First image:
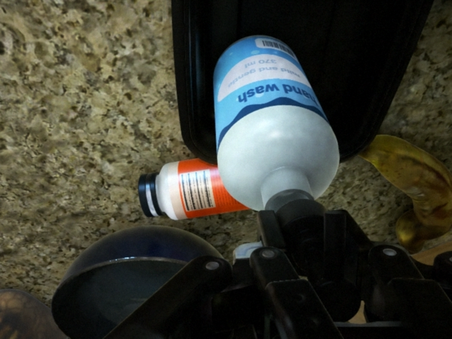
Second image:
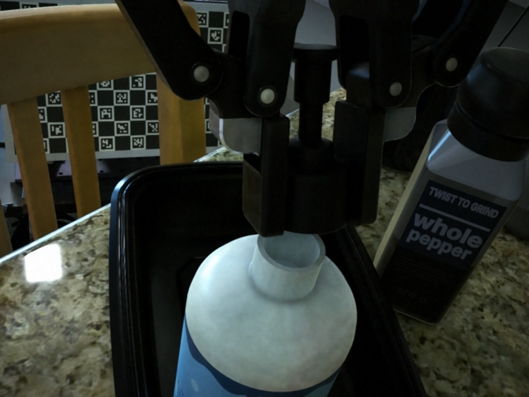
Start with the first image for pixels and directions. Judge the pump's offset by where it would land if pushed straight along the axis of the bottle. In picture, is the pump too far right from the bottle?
Yes
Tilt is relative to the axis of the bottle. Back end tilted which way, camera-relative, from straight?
Toward the camera.
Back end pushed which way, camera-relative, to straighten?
Away from the camera.
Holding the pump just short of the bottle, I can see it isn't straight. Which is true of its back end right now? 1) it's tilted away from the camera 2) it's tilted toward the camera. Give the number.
2
